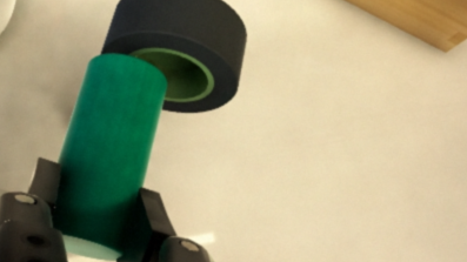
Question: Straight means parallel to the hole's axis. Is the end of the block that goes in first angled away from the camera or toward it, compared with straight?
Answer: toward
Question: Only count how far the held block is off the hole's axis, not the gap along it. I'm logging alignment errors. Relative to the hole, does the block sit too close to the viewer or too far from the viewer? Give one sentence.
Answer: It sits too close to the viewer.
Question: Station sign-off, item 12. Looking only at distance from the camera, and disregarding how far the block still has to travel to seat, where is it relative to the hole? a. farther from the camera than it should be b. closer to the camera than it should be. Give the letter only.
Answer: b
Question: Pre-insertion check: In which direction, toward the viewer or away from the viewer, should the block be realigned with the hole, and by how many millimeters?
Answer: Away from the viewer, 2 mm
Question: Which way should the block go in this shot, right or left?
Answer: It should go right.
